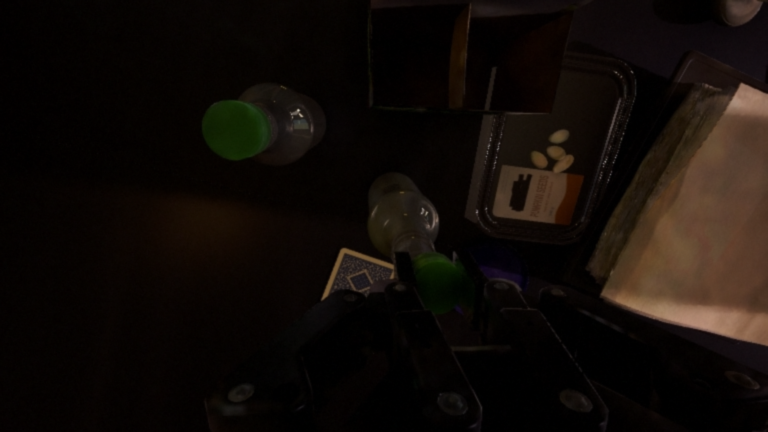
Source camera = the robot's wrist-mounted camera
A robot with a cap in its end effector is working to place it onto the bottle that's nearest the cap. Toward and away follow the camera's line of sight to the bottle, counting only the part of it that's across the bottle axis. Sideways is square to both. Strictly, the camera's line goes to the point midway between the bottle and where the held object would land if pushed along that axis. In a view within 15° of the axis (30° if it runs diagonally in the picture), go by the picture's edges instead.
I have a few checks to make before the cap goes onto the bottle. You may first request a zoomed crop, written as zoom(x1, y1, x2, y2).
zoom(370, 220, 480, 330)
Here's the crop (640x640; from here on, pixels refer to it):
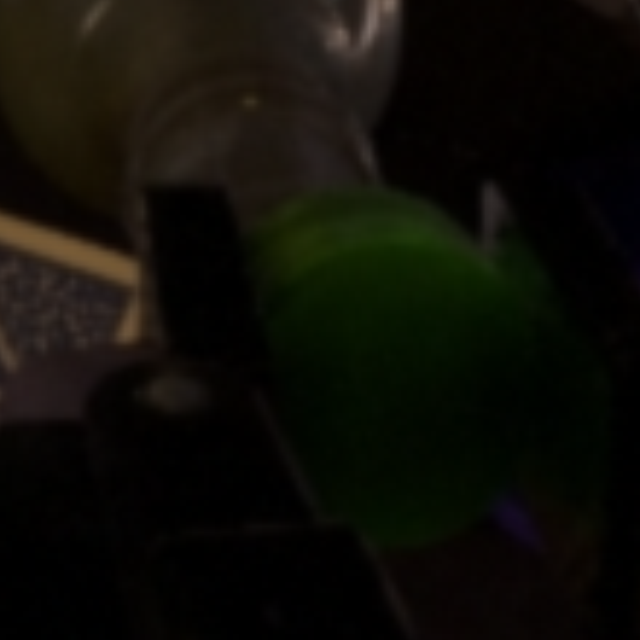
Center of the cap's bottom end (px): [352, 325]
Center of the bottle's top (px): [281, 278]
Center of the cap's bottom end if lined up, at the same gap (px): [289, 302]

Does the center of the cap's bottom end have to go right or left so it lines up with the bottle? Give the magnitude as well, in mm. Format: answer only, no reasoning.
Left, 4.3 mm

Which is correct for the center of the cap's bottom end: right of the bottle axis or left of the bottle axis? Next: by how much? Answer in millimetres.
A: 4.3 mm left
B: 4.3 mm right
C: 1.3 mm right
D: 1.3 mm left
B

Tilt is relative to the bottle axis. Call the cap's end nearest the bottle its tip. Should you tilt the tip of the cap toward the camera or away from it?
toward

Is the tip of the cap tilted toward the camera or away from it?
away

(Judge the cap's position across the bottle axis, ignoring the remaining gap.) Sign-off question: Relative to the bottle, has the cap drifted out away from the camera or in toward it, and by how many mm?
Out away from the camera, 4.2 mm

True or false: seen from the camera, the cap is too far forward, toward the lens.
False
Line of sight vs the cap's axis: 21°
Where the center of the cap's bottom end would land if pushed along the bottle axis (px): [342, 301]
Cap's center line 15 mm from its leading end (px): [385, 388]
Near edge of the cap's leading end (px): [300, 193]
